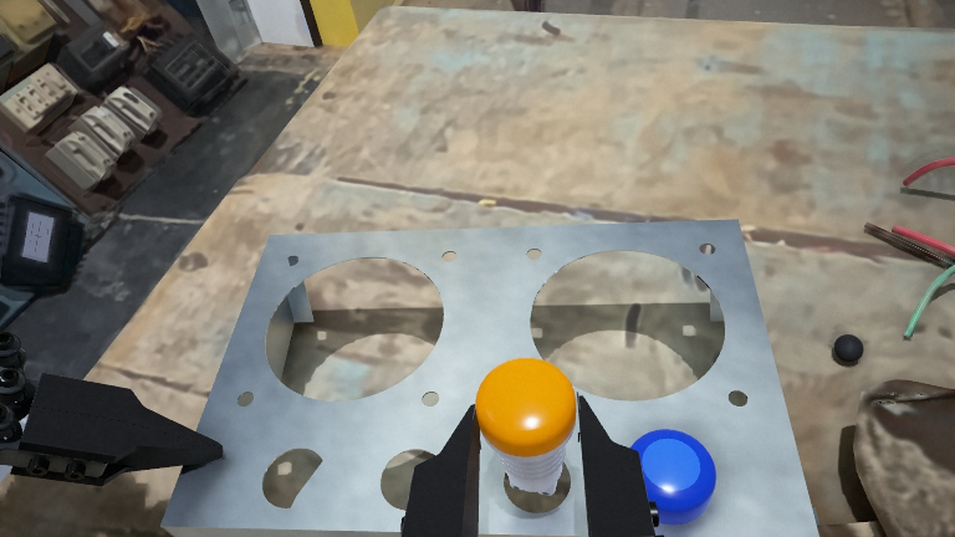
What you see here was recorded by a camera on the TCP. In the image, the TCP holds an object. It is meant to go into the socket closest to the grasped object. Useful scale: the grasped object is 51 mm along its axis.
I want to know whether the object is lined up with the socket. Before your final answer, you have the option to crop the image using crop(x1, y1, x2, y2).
crop(390, 337, 590, 537)
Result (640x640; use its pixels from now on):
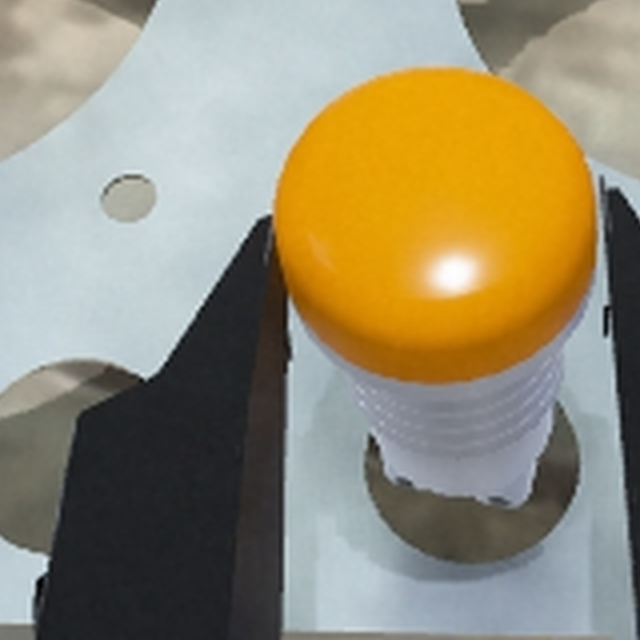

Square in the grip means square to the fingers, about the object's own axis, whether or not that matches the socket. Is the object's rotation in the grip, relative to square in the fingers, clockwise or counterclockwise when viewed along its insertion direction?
Clockwise

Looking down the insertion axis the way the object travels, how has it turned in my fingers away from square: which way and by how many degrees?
Clockwise, 15 degrees

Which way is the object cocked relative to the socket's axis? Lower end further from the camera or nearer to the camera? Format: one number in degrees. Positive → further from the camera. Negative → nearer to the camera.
0

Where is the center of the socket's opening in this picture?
(471, 459)

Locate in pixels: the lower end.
(467, 449)

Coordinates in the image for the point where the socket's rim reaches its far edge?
(459, 361)

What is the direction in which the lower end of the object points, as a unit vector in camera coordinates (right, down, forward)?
[0.12, 0.66, 0.74]

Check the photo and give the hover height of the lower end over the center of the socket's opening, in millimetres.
2.6

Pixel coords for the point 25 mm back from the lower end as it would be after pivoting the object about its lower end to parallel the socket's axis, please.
(452, 325)
